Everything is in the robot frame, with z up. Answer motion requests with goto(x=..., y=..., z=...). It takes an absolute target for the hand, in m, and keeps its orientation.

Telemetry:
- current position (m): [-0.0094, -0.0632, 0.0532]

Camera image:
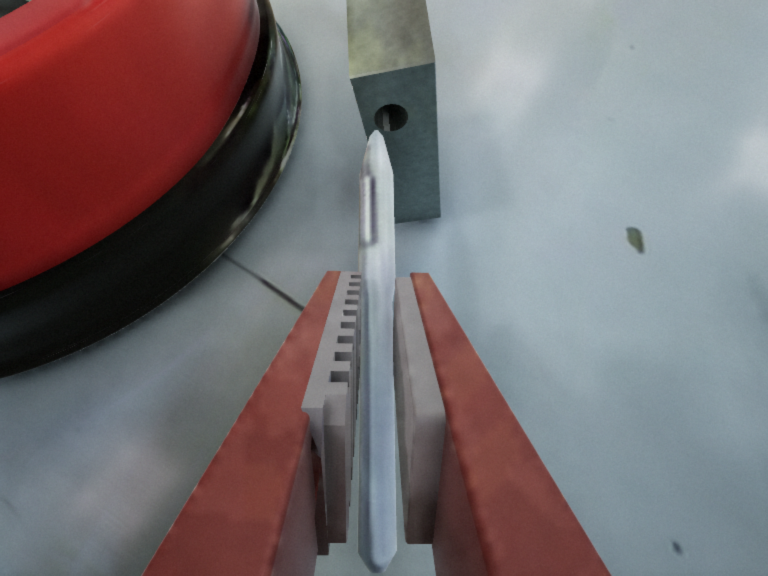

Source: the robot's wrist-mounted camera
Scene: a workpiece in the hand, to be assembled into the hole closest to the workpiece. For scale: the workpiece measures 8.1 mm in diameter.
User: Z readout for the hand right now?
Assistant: 0.0532
